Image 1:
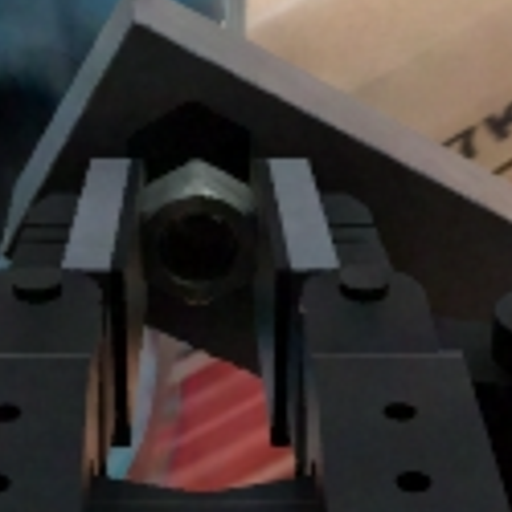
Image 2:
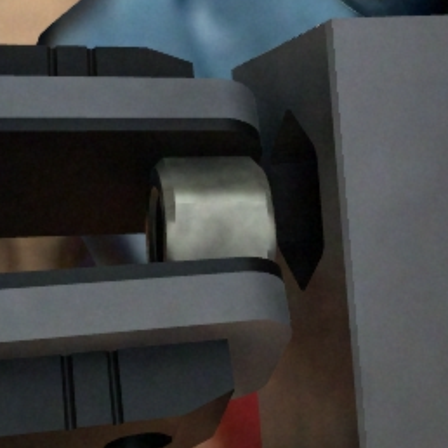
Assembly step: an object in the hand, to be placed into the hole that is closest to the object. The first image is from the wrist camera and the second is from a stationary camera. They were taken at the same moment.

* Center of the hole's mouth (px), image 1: [191, 170]
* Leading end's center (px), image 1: [196, 216]
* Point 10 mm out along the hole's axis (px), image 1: [195, 197]
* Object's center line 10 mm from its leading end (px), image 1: [197, 246]
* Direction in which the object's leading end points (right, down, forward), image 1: [-0.03, -0.26, 0.96]
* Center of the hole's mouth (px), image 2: [295, 200]
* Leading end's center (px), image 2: [258, 232]
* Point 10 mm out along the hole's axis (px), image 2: [201, 208]
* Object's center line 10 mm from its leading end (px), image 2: [165, 236]
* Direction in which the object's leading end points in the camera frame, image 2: [0.94, -0.02, 0.34]
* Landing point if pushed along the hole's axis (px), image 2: [285, 230]
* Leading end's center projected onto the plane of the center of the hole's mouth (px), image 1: [195, 207]
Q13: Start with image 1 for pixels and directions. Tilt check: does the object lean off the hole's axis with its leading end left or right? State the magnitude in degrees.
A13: Right, 3°
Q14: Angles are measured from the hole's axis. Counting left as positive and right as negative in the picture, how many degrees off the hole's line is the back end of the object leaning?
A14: 3°
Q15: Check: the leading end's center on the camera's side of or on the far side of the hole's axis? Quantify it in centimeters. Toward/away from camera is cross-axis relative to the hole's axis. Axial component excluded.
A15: Far side, 0.6 cm
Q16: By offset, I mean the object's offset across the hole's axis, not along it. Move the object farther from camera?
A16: No
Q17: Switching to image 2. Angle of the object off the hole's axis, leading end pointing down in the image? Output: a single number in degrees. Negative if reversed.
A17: +3
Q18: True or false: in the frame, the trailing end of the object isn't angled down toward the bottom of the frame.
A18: True
